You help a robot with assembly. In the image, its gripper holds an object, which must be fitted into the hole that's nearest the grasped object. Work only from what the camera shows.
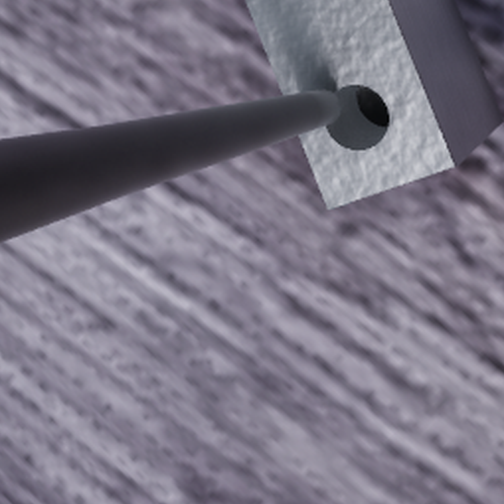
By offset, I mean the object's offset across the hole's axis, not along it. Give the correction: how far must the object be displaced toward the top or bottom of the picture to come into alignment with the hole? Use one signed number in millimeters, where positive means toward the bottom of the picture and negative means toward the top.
+1.1 mm
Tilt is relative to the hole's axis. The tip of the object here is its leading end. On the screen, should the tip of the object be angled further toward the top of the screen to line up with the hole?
Yes
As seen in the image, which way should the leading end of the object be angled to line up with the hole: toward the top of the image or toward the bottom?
top
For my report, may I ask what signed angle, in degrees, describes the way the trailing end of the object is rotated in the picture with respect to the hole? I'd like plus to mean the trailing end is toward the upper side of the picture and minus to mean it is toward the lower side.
+5°
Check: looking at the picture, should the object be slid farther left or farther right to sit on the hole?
Farther right
